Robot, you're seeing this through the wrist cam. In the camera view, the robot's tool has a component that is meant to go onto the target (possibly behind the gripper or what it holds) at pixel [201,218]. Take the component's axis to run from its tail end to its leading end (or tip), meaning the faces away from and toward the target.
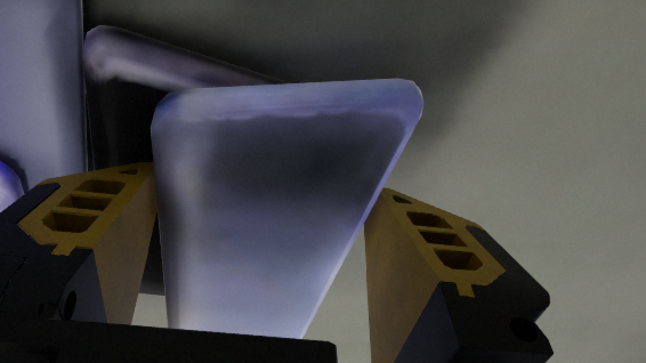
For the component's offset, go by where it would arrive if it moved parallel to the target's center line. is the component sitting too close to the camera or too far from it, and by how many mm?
too far from the camera, 6.0 mm
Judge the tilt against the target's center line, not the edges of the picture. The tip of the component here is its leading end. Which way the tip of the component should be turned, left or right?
It should be turned to the left.
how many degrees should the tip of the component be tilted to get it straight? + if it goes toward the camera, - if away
+2.7°
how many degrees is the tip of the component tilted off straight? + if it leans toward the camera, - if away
-2.7°
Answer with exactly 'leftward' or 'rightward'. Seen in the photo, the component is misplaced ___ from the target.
rightward
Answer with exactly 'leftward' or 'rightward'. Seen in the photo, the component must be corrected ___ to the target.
leftward
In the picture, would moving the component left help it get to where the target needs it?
Yes
